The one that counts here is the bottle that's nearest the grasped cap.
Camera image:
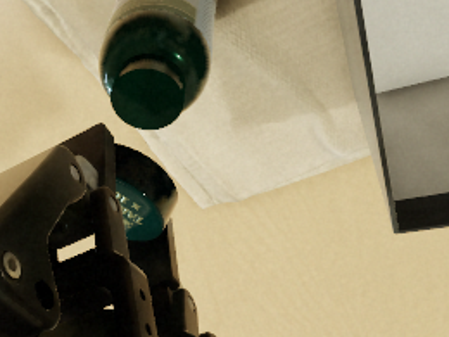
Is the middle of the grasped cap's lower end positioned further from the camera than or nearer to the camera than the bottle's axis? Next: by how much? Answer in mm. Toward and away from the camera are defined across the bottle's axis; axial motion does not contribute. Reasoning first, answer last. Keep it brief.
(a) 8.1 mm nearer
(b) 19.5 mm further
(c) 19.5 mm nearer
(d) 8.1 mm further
Leading end at [128, 179], bottle at [146, 100]
Gap along the axis ≈ 39.6 mm
Pushed straight on, it lands at [141, 115]
Its miss has a component of 15.9 px further from the camera
Scale that way ≈ 1.96 px/mm
Offset = 15.9 / 1.96 = 8.1 mm
Answer: d
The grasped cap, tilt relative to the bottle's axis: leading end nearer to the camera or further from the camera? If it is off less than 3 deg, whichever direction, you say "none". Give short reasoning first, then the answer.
Leading end at [128, 179]
10 mm back along its center line: [116, 200]
If it were straight, that would be at [124, 198]
The difference has a component of 4.2 px further from the camera
At about 1.94 px/mm, that's 4.2 / 1.94 = 2.2 mm
Its tail end leans asin(2.2 / 10) = 13° that way, so its leading end points nearer to the camera
Answer: Nearer
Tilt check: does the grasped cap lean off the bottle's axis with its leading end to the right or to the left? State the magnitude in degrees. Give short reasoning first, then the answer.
Leading end at [128, 179]
10 mm back along its center line: [116, 200]
If it were straight, that would be at [124, 198]
The difference has a component of 7.4 px to the left
At about 2.79 px/mm, that's 7.4 / 2.79 = 2.7 mm
Its tail end leans asin(2.7 / 10) = 16° that way, so its leading end points to the right
Answer: 16 deg right
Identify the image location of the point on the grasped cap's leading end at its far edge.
[125, 207]
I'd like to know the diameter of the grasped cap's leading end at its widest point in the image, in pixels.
108
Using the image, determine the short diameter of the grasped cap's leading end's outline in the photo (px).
57
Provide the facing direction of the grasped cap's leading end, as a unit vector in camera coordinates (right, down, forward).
[0.43, -0.74, 0.52]
